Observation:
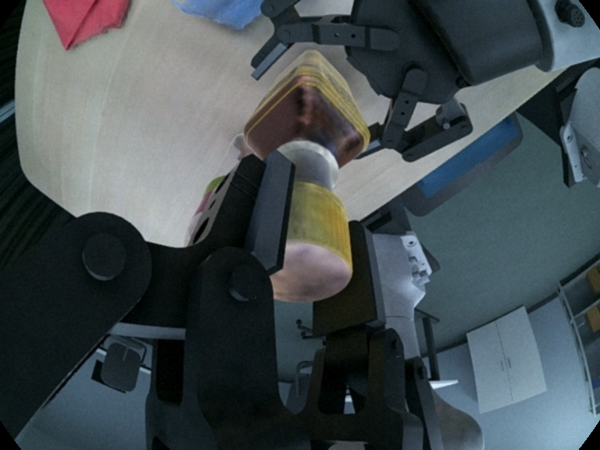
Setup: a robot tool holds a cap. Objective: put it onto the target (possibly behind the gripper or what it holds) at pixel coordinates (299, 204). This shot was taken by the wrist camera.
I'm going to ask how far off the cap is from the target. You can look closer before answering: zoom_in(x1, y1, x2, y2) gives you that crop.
zoom_in(200, 150, 390, 340)
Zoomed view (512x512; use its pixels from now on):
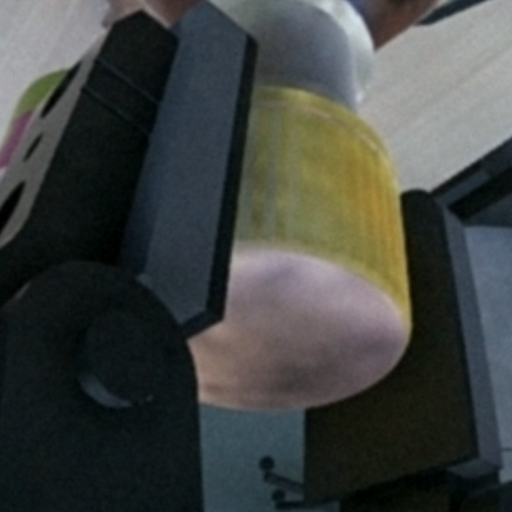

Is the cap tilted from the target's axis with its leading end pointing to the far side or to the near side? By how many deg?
Far side, 0.4°

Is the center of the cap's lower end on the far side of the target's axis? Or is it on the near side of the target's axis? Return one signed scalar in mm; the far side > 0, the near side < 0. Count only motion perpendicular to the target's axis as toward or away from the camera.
-4.0

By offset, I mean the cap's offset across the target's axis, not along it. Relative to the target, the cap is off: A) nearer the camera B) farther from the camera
A
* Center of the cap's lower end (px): (265, 191)
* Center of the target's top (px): (269, 148)
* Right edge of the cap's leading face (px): (394, 201)
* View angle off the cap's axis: 45.0°
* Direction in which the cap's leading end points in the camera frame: [0.04, -0.72, 0.70]

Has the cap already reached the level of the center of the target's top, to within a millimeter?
No
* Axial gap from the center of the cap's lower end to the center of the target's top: 12.4 mm
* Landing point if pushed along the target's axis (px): (271, 126)
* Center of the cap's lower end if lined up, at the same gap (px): (263, 213)
